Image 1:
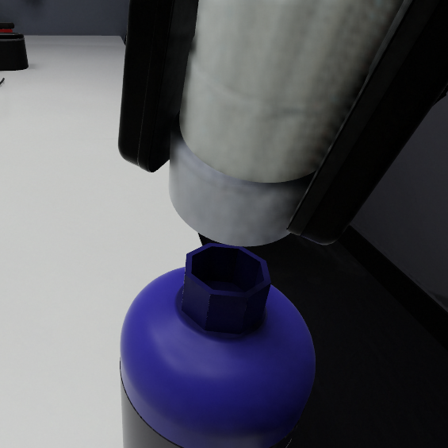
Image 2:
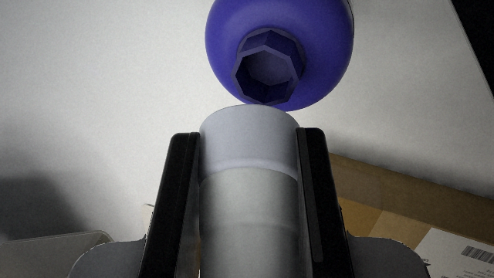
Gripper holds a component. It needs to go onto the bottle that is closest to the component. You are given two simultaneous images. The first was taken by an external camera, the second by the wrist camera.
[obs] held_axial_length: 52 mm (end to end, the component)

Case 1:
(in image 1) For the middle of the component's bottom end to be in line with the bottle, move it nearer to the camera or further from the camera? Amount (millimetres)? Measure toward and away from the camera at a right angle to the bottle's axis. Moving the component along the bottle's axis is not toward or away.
further, 3.9 mm
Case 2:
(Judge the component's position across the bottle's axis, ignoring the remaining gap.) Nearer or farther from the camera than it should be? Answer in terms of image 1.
nearer
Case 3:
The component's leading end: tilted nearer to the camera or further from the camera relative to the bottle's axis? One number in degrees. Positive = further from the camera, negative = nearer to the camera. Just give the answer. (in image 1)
24
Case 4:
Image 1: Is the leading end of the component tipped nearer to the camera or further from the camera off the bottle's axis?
further
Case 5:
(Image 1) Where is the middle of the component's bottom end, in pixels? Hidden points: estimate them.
(236, 189)
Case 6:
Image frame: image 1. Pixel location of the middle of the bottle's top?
(226, 267)
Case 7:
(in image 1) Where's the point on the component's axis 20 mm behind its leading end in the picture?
(264, 95)
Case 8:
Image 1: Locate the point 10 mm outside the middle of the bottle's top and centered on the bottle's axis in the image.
(233, 230)
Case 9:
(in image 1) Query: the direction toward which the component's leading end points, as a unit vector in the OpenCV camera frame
[0.01, 0.54, 0.84]
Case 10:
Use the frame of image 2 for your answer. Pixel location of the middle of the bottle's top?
(264, 78)
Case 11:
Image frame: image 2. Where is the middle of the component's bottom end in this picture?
(250, 133)
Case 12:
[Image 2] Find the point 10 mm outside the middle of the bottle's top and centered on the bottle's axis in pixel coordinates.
(257, 96)
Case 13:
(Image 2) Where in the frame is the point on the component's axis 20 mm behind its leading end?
(249, 210)
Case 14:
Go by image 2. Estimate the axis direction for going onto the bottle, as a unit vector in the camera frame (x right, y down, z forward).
[0.21, -0.59, 0.78]
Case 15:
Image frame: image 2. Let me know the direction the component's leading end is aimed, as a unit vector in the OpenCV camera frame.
[0.01, -0.86, 0.52]
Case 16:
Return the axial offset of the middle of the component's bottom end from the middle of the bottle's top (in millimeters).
21.3 mm
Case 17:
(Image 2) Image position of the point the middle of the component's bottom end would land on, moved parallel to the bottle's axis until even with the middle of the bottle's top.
(265, 90)
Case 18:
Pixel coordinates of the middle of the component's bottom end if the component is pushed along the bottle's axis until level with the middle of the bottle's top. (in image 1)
(221, 278)
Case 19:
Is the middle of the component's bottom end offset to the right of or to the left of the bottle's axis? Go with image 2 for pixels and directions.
right
